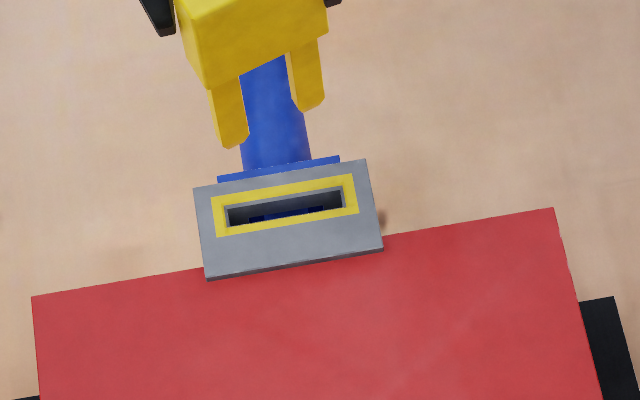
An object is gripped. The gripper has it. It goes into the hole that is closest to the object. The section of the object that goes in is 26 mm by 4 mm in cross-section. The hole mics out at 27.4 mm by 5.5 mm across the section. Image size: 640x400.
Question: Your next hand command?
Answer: Tilt the object's top 7° away from the viewer, pivoting on its leading end. Roll it 19° clockwise, as seen from its top. Then push it straight in.
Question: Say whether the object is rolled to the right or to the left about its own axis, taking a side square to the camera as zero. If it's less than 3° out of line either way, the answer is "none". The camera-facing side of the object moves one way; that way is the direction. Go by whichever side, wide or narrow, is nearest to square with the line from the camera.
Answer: Right
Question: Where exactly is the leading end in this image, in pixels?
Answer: x=272, y=125
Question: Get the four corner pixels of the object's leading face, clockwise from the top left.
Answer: x=221, y=144, x=317, y=97, x=322, y=105, x=226, y=152
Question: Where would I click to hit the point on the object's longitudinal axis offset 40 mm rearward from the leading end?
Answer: x=255, y=26
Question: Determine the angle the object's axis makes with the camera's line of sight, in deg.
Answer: 32°
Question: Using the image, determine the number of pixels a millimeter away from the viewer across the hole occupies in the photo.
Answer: 3.4
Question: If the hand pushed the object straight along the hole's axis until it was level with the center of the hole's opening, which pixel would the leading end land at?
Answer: x=285, y=204
